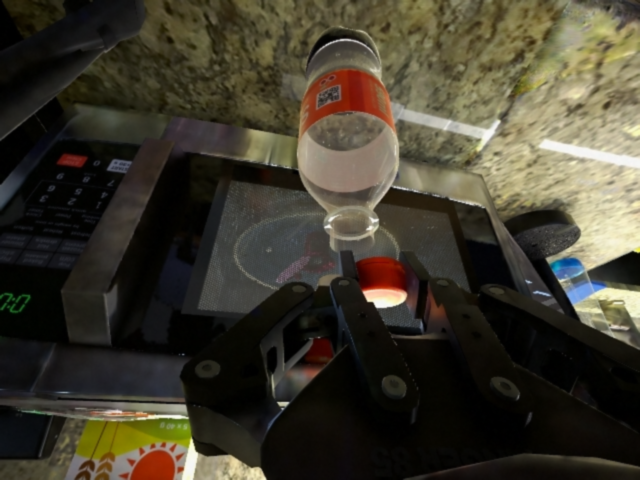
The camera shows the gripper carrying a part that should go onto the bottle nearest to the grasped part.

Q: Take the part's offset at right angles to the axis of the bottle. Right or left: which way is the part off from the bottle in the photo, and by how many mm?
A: Right, 12.5 mm

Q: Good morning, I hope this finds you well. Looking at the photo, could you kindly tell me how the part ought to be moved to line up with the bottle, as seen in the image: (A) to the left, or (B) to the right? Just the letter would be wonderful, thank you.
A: A

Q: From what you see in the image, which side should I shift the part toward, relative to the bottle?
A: The left

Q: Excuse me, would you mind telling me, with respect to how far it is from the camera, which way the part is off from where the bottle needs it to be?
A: Too far from the camera

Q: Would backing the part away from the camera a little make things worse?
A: Yes

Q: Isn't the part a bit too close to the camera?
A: No
